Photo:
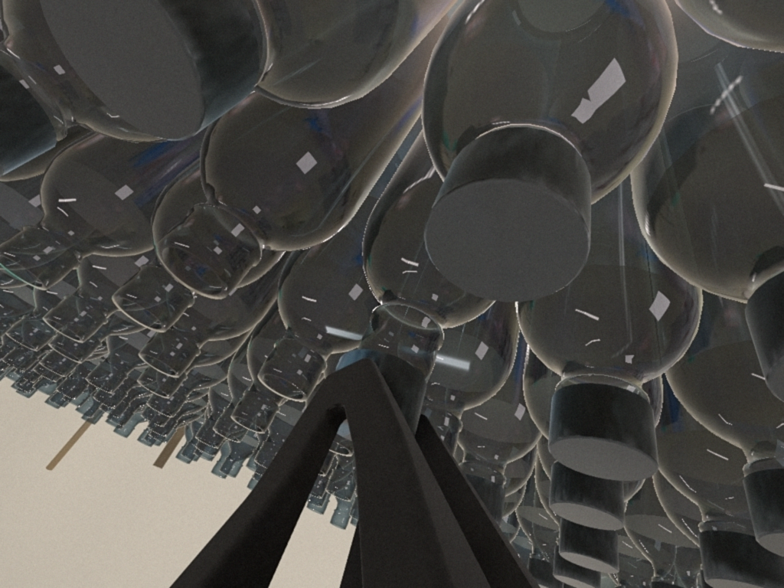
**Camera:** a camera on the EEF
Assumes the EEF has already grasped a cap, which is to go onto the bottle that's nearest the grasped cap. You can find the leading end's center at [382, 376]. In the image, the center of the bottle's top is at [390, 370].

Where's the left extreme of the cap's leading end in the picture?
[339, 361]
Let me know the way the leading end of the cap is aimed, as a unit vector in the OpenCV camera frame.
[0.27, -0.72, 0.64]
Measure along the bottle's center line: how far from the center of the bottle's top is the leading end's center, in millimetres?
4.0 mm
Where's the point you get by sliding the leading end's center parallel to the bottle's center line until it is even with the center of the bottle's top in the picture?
[386, 365]
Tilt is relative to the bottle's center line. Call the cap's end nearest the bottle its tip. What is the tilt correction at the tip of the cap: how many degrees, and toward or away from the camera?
2.7° toward the camera
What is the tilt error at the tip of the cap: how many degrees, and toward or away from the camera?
2.7° away from the camera
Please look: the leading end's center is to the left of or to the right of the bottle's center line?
Left
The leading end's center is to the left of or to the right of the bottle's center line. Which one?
Left
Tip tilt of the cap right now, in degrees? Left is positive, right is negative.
+3.1°
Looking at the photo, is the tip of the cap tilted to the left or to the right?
To the left.
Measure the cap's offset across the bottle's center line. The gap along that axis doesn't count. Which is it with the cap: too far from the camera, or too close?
Too close to the camera, 2.4 mm.
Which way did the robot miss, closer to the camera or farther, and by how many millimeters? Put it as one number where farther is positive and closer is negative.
-2.4 mm
